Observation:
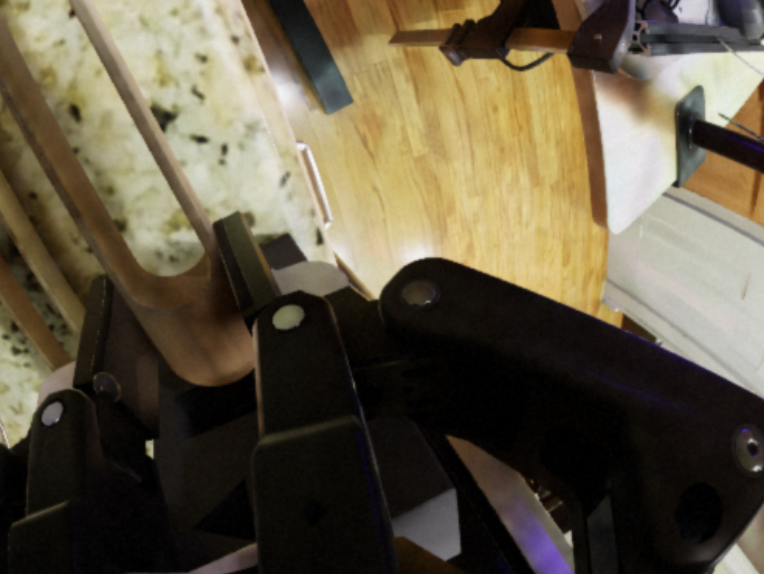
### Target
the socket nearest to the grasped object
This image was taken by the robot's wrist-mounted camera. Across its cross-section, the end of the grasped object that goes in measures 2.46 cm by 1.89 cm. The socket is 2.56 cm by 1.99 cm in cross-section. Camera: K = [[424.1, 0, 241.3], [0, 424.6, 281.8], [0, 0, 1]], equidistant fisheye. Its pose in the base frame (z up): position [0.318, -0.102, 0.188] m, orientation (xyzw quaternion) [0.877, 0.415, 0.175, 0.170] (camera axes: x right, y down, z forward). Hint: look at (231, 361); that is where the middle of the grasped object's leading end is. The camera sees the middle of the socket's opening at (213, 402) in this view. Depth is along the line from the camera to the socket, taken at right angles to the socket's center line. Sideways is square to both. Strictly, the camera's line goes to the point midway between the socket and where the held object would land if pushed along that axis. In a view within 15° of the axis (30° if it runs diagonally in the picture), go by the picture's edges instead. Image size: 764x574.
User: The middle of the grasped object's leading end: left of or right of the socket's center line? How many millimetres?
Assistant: 10.9 mm right

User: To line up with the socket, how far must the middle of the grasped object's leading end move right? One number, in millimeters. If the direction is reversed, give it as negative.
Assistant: -10.9

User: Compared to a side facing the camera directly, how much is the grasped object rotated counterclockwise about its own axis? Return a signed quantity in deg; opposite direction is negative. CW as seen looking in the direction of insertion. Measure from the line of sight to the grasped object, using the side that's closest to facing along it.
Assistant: -13

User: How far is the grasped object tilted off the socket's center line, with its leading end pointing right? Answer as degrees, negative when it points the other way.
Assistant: -1

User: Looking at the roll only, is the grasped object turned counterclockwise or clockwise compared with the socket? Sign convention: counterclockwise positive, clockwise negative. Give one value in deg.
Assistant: -1

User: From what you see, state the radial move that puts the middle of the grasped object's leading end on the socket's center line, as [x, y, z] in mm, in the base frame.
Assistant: [-2.1, -10.0, 3.8]

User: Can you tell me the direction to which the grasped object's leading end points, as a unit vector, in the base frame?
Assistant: [0.98, -0.21, 0.03]

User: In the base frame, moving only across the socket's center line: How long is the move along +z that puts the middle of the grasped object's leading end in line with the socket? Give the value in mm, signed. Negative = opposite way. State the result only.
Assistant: 3.8

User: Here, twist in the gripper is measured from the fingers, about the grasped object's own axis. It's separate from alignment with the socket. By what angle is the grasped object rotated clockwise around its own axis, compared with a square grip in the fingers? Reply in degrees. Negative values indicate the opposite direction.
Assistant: -1

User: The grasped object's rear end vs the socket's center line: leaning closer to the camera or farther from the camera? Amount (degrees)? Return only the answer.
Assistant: 1° farther

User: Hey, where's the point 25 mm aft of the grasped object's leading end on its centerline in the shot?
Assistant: (188, 291)

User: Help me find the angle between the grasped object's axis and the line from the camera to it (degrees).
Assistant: 55

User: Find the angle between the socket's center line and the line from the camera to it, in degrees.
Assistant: 50

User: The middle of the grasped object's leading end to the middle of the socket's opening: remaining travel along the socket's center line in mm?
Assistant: 7.7 mm

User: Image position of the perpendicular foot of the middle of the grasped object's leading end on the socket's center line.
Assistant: (200, 385)

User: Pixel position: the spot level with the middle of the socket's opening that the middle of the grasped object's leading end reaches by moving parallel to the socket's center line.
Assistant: (243, 379)

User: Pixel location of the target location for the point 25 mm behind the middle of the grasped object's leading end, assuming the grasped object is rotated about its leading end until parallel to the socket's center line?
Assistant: (187, 292)
